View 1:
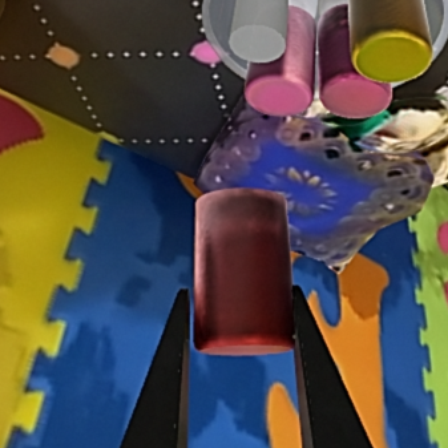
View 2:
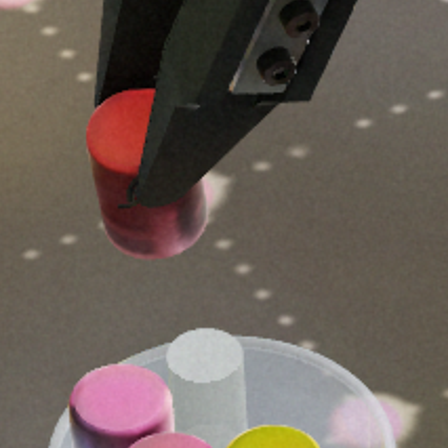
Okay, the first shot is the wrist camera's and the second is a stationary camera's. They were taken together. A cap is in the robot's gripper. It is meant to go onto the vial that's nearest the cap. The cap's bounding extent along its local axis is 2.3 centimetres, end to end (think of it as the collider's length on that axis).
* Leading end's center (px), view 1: [240, 203]
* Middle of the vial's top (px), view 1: [257, 44]
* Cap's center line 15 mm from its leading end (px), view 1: [243, 292]
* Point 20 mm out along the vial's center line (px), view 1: [248, 121]
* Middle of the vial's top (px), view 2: [204, 355]
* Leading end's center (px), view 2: [156, 217]
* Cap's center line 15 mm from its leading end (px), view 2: [144, 160]
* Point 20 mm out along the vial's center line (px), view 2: [199, 267]
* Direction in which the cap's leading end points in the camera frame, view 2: [0.11, 0.60, 0.79]
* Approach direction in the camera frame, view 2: [0.03, 0.73, 0.68]
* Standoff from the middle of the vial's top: 33.5 mm
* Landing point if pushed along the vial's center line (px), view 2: [166, 366]
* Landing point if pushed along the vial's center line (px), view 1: [256, 63]

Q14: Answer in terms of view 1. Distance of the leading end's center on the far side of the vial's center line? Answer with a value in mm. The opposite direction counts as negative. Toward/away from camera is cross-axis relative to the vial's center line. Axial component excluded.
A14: +6.6

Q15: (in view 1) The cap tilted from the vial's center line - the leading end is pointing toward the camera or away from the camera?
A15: Toward

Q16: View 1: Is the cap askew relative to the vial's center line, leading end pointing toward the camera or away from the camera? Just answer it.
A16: Toward

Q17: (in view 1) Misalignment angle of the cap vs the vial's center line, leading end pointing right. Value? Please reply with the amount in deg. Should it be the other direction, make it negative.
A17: -8
